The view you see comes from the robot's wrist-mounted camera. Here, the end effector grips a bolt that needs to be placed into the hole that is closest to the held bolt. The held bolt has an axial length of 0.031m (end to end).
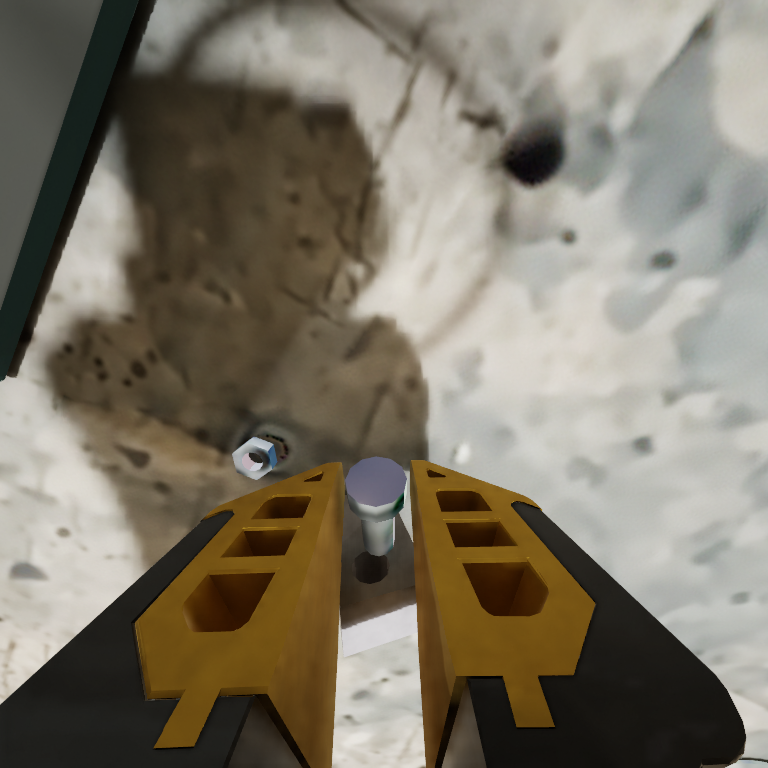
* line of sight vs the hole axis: 42°
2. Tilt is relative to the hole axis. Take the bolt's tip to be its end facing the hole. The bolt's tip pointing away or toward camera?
away
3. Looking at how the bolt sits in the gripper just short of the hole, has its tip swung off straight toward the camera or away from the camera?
Its tip has swung 16° away from the camera.
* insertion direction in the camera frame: [0.02, 0.97, 0.26]
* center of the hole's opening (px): [370, 566]
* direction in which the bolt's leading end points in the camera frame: [0.02, 0.85, 0.52]
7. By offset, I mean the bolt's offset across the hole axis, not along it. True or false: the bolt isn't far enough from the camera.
False
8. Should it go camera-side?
Yes.
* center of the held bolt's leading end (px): [378, 539]
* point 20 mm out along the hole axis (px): [368, 515]
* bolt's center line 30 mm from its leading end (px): [376, 481]
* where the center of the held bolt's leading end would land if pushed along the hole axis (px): [379, 551]
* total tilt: 16°
